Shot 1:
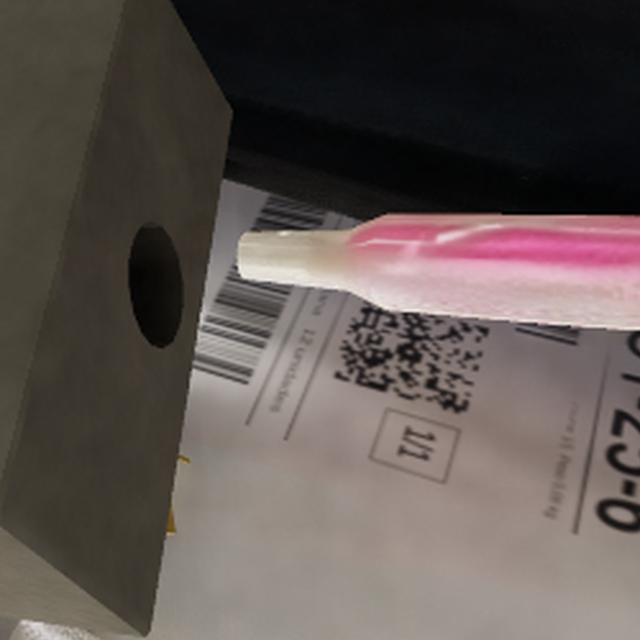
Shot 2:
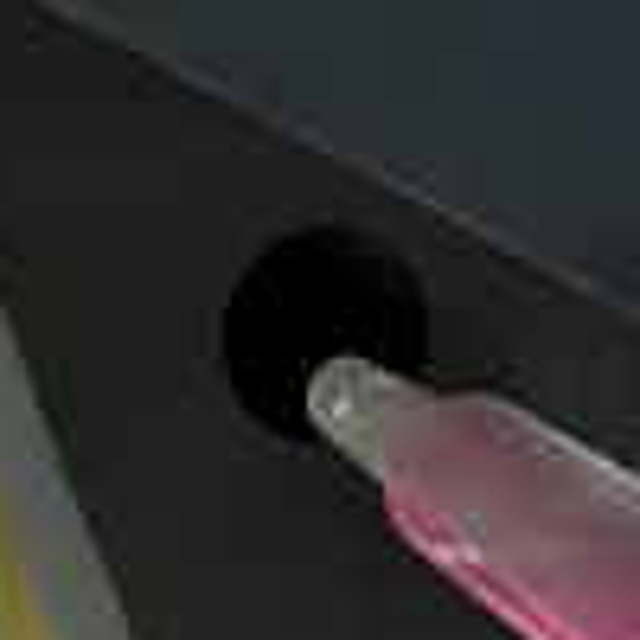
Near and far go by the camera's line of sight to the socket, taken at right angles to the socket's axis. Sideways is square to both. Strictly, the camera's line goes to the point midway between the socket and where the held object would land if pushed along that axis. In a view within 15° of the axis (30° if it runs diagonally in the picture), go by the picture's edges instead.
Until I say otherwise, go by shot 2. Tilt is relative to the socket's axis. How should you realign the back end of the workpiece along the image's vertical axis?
Tilt it up

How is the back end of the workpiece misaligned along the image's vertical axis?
Tilted down

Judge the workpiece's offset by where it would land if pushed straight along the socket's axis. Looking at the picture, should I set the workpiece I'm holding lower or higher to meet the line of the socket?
higher

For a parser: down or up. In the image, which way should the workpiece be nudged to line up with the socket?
up

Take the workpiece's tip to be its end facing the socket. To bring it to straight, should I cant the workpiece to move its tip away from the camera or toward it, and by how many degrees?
Tip away from the camera, 7°

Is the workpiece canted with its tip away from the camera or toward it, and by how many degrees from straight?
Tip toward the camera, 7°

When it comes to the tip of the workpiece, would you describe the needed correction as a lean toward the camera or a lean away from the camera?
Away

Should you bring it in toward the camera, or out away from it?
Out away from it

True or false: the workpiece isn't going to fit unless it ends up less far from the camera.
False
